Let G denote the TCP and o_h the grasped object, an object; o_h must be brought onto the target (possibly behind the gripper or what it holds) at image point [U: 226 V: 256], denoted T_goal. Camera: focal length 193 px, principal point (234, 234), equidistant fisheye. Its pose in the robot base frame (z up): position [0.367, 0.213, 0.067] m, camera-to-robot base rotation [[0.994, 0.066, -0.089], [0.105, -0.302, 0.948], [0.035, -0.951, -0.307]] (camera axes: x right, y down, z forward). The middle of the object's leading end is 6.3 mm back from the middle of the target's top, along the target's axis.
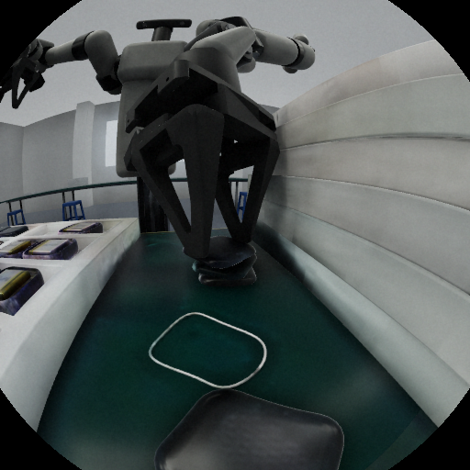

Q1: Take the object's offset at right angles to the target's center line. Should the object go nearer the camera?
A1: No

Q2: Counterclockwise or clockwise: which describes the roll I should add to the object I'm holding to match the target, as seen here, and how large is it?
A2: Counterclockwise, 15.2°.

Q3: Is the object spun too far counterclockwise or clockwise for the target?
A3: Clockwise

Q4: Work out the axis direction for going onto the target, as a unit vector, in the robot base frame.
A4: [0.00, 0.00, -1.00]

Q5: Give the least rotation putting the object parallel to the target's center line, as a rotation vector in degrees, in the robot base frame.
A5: [1, -4, 0]

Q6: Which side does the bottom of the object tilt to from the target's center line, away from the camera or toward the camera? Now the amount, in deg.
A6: 0.3 degrees toward

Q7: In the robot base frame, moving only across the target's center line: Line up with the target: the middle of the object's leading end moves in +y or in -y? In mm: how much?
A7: 5.0 mm +y

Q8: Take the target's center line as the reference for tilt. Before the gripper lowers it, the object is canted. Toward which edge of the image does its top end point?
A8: Right

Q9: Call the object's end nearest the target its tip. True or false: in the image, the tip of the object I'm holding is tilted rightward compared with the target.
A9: False

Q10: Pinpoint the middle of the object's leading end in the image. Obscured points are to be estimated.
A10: (220, 250)

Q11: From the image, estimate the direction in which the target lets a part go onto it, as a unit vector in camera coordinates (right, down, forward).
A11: [-0.04, 0.95, 0.31]

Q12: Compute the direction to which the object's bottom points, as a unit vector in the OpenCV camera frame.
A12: [-0.11, 0.95, 0.30]

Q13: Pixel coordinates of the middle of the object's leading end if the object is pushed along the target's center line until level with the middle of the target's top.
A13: (220, 259)
